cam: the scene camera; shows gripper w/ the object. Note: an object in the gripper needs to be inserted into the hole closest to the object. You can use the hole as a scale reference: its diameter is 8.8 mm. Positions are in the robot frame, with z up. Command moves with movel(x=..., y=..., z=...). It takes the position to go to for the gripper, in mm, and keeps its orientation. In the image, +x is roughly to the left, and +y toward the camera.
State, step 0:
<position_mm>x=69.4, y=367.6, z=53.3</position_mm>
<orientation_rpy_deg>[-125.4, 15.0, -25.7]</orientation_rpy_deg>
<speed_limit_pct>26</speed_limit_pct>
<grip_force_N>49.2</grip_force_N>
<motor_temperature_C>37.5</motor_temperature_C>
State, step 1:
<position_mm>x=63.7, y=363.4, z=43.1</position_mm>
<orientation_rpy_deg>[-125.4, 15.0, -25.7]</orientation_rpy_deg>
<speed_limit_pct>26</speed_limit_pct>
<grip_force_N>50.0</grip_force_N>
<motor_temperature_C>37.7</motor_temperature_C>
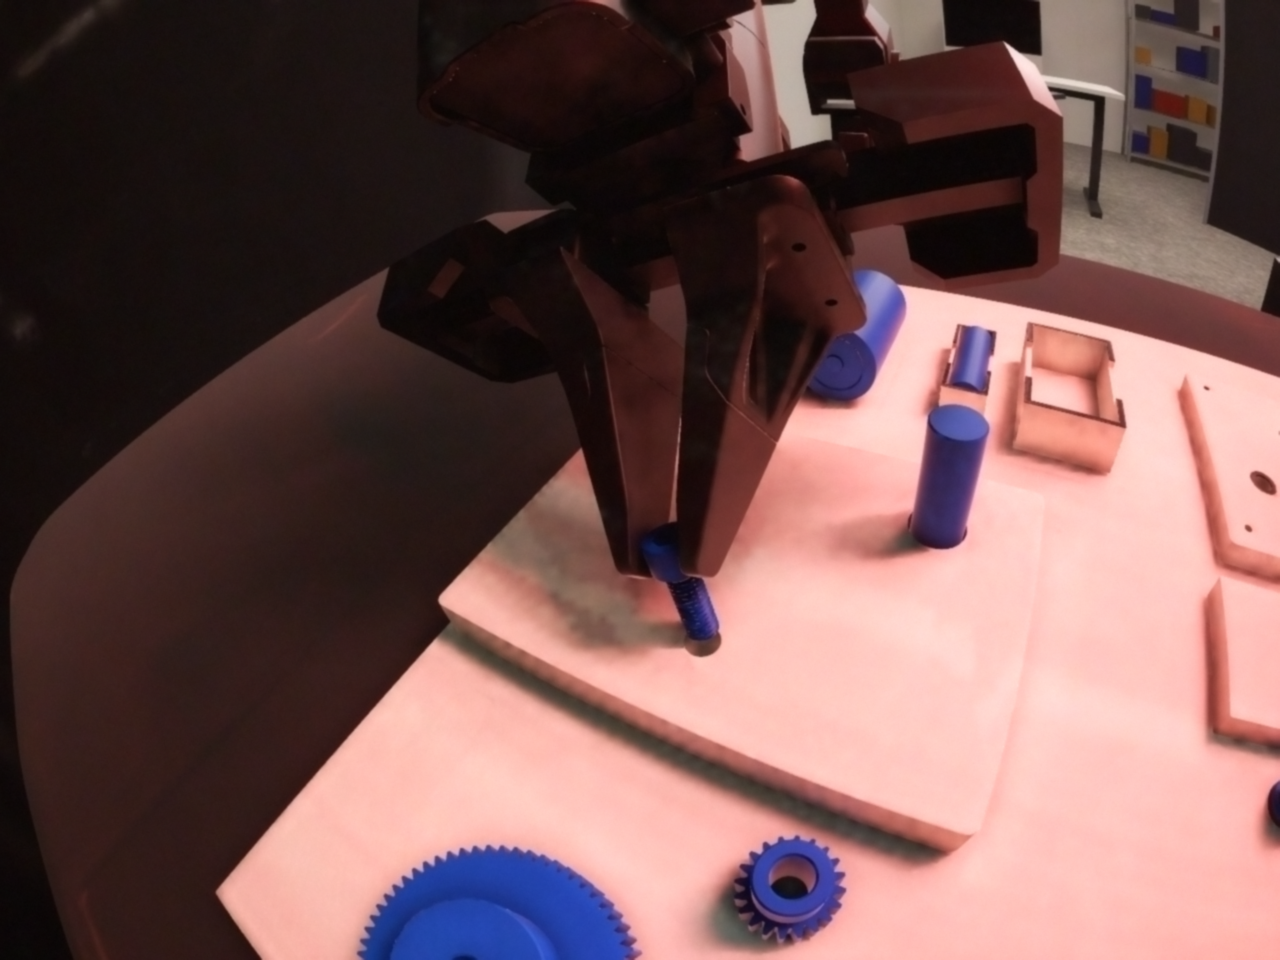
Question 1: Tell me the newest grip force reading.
50.0 N
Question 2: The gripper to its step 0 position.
movel(x=69.4, y=367.6, z=53.3)
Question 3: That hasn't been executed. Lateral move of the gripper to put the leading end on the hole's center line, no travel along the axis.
movel(x=64.5, y=365.1, z=43.1)
